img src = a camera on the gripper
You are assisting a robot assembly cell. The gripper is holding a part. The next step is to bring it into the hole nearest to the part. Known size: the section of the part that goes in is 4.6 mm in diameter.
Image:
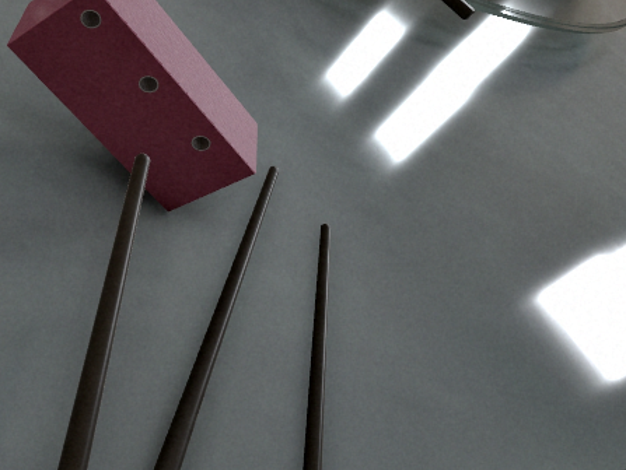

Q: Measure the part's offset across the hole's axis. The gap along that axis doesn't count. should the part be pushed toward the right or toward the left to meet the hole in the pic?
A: toward the left
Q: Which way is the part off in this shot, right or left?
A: It's off to the right.
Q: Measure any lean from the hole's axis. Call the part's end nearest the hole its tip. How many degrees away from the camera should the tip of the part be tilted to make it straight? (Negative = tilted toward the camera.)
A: 4°
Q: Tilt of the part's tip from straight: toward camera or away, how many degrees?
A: Toward, 4°
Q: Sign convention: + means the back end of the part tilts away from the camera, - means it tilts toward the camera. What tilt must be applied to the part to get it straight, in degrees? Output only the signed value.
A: -4
